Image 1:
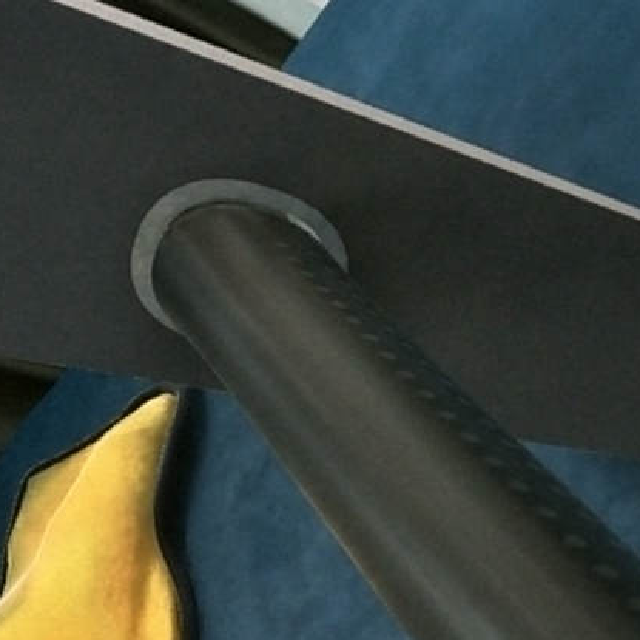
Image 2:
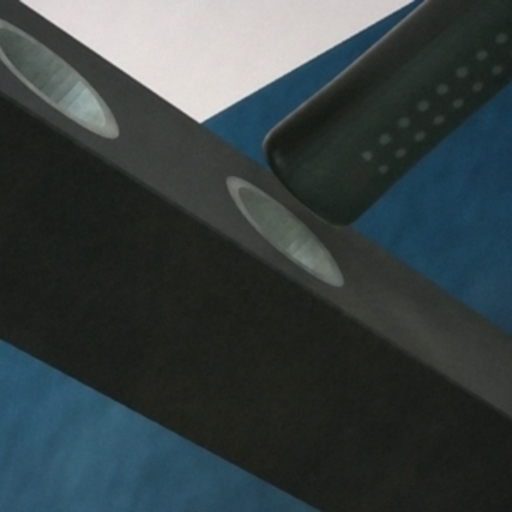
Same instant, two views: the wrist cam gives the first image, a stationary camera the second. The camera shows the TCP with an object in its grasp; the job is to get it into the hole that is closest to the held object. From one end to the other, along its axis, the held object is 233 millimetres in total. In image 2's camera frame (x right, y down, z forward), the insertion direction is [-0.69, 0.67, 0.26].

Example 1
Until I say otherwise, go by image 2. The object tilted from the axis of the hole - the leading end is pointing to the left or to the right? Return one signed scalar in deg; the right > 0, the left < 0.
-4

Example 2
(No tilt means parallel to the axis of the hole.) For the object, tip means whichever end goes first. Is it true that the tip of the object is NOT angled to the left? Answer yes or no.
no

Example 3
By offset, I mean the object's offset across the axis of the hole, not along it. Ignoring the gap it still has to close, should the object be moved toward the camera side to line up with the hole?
No
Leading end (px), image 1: (237, 269)
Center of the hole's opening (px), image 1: (245, 269)
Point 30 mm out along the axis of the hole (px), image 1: (314, 340)
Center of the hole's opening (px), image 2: (285, 231)
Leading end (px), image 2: (299, 188)
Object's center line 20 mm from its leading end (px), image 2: (379, 118)
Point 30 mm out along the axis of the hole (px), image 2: (397, 119)
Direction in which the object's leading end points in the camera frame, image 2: [-0.74, 0.62, 0.26]
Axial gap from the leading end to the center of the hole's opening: 8.0 mm
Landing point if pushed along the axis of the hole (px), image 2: (269, 217)
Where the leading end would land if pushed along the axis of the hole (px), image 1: (222, 252)
